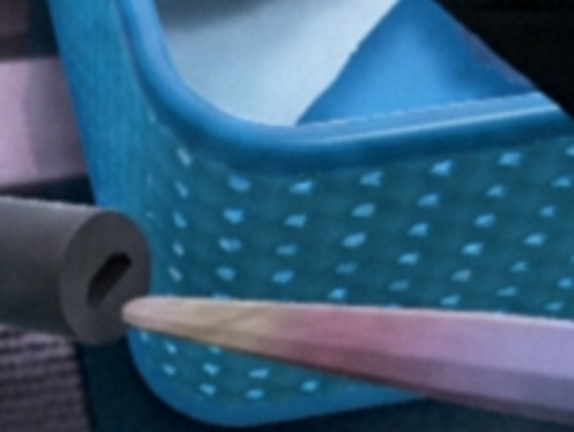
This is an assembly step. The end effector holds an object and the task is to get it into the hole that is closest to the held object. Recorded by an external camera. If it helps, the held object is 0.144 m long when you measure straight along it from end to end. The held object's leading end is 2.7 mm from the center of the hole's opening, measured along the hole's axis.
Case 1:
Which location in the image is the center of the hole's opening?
(106, 277)

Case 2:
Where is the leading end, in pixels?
(125, 308)

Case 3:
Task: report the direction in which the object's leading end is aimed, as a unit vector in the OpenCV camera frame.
[-0.70, -0.10, 0.71]

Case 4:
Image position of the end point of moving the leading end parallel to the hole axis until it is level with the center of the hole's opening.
(107, 305)

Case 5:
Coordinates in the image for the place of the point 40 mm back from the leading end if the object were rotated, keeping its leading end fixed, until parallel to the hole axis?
(473, 371)

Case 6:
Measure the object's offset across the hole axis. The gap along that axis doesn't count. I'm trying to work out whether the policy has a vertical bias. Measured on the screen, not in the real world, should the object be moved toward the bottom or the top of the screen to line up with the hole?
Top

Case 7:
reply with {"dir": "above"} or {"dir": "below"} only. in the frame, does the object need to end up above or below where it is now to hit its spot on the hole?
{"dir": "above"}

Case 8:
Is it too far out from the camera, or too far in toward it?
Too far out from the camera, 0.8 mm.

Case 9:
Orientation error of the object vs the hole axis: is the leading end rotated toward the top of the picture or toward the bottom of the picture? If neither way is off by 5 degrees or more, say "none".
none
